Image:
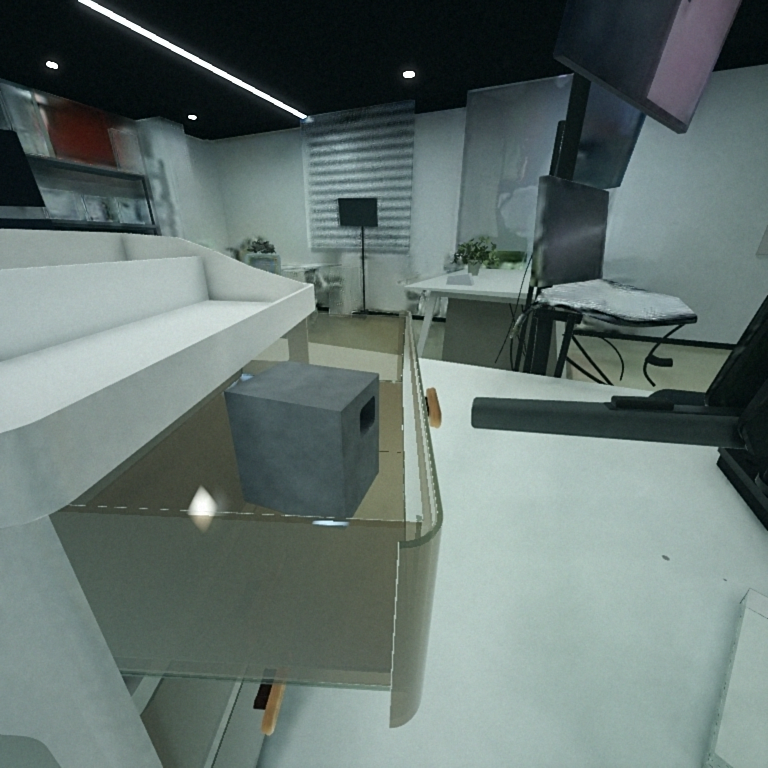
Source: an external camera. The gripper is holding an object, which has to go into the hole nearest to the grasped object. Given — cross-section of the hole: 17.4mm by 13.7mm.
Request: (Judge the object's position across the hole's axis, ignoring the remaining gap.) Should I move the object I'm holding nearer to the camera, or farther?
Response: I should move it farther.
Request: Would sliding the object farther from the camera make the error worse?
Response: No
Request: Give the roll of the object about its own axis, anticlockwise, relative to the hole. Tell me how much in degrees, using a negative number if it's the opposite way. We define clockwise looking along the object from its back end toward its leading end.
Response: -7
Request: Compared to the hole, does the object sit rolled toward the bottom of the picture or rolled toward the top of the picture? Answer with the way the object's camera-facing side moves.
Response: Up
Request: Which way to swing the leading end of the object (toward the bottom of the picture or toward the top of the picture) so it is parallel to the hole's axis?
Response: Up
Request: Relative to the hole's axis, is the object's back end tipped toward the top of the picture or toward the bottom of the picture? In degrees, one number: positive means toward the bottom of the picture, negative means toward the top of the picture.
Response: -6
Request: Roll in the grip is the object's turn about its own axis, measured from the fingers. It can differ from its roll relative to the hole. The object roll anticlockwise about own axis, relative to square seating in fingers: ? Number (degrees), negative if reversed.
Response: -5
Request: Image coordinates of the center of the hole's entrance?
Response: (367, 416)
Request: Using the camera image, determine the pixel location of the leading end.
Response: (471, 411)
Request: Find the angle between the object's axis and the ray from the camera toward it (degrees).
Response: 89°
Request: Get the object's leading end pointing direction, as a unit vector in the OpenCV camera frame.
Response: [-0.96, -0.04, 0.28]
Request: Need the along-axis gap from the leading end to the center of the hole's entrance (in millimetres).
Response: 42 mm
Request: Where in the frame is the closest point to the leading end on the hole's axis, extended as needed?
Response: (468, 434)
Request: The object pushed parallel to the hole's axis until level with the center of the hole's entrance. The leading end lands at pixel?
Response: (367, 396)
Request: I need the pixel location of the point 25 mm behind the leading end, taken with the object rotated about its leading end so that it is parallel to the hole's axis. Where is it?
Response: (543, 423)
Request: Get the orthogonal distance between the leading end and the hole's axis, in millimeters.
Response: 10 mm
